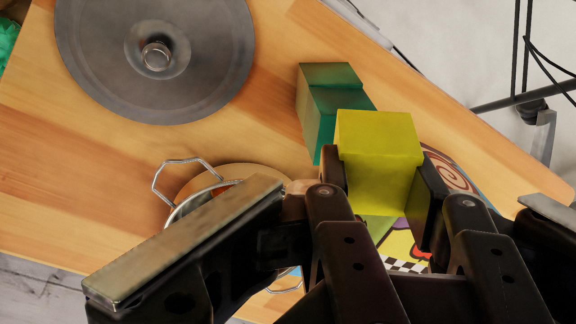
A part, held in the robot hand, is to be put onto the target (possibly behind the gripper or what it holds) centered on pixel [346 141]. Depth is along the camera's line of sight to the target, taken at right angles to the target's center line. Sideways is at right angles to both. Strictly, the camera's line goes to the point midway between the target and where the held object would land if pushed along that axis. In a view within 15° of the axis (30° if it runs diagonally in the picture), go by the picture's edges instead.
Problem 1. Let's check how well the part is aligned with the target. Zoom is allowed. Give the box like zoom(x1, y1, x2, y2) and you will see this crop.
zoom(240, 0, 460, 220)
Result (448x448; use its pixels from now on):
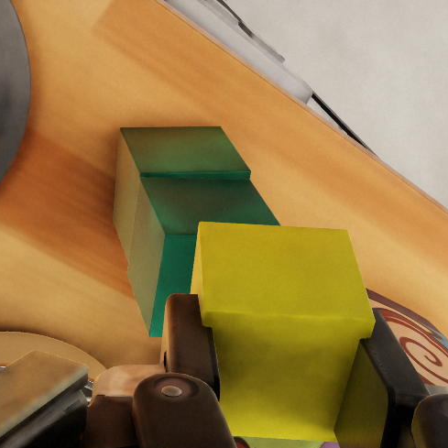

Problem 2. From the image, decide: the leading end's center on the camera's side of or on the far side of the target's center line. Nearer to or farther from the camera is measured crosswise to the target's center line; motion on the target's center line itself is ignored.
camera's side

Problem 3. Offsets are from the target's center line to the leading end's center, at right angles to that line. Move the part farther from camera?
Yes

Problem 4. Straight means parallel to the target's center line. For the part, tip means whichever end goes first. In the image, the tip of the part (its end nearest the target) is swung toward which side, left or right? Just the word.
right

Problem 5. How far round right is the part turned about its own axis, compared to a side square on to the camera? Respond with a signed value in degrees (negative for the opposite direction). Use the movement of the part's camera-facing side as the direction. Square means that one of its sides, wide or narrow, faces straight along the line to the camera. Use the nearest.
+15

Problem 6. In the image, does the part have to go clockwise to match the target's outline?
Yes.

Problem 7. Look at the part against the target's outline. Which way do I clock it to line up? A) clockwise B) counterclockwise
A

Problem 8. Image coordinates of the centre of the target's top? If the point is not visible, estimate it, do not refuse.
(217, 288)

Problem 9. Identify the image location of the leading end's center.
(262, 286)

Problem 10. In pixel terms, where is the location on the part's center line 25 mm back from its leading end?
(274, 368)

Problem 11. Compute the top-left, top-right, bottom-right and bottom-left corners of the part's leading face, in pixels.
(199, 220), (348, 229), (319, 346), (184, 338)

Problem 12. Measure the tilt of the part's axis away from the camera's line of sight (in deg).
37°

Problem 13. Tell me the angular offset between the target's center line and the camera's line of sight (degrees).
37°

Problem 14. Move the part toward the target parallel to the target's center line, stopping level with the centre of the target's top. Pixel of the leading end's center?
(228, 227)

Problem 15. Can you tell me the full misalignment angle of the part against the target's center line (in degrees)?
13°
